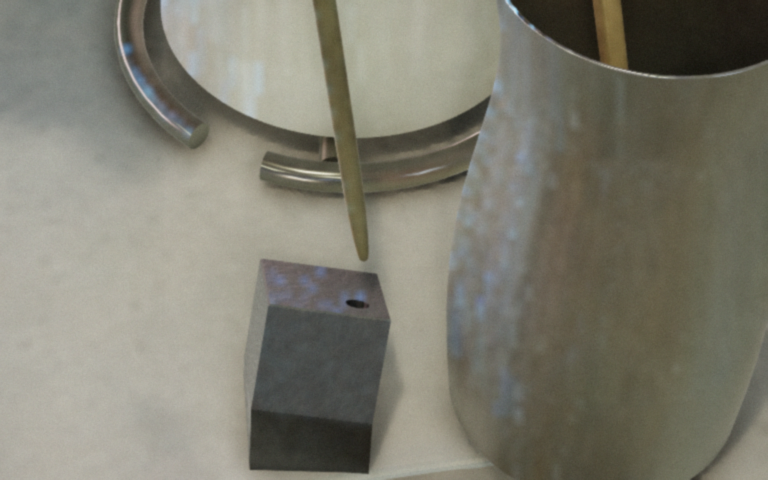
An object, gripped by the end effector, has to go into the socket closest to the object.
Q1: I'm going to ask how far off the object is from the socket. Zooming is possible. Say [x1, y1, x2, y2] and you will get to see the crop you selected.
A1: [270, 140, 480, 350]
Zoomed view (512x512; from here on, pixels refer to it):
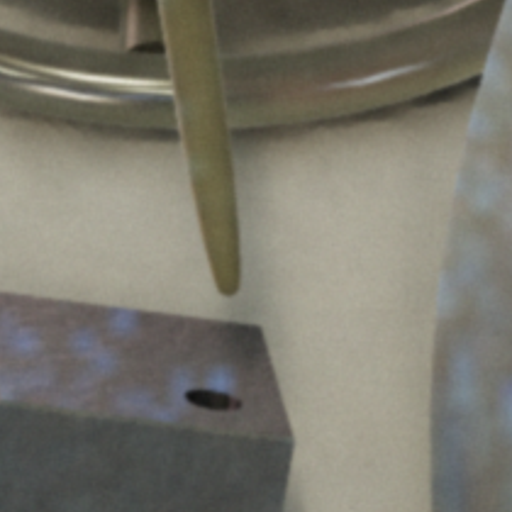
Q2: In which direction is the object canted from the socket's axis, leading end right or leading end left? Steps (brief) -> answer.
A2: Leading end at x=229, y=292
30 mm back along its center line: x=193, y=59
If it were straight, that would be at x=276, y=26
The difference has a component of 75.7 px left
At about 9.51 px/mm, that's 75.7 / 9.51 = 8.0 mm
Its tail end leans asin(8.0 / 30) = 15° that way, so its leading end points right
Answer: Right
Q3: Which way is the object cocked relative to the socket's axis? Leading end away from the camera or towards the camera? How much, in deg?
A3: 19° away
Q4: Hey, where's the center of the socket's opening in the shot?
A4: x=213, y=400
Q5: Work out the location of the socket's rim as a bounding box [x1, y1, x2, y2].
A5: [184, 389, 242, 410]
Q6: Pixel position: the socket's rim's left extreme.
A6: x=184, y=394
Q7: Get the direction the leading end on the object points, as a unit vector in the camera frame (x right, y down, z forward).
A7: [0.12, 0.82, 0.56]
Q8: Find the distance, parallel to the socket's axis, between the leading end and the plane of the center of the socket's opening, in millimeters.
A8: 12.4 mm
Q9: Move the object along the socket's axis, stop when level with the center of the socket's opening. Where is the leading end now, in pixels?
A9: x=210, y=400
